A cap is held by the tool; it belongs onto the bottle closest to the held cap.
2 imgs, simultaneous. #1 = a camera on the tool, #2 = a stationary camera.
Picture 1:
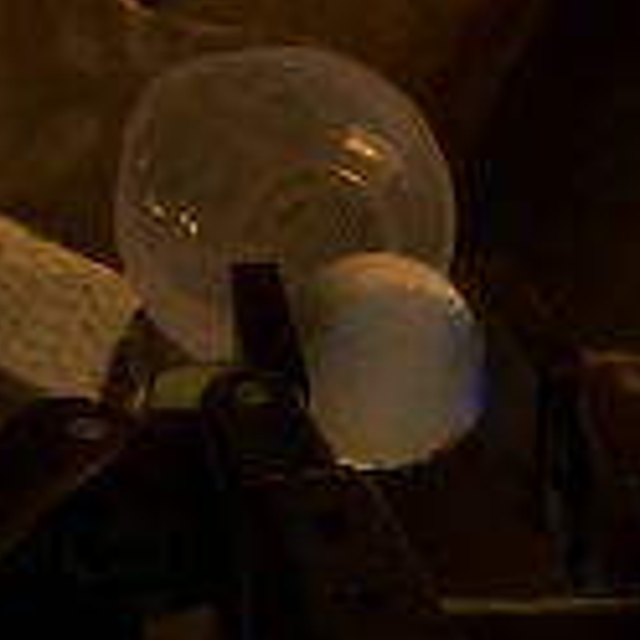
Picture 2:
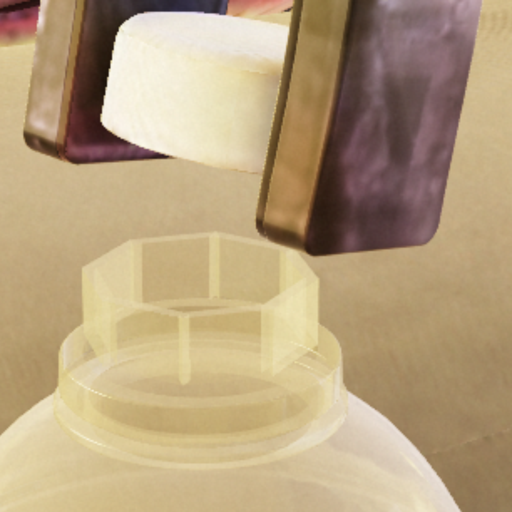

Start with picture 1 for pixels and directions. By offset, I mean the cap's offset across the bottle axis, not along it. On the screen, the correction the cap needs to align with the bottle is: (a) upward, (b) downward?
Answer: (a) upward
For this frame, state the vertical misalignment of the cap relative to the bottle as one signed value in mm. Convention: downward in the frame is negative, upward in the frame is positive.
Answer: -11.0 mm
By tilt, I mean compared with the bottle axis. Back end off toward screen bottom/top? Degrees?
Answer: Toward screen bottom, 13°
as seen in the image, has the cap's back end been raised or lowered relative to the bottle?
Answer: it's been lowered.
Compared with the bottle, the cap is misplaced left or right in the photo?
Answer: Right
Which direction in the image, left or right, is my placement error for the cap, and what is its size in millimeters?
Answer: Right, 5.1 mm
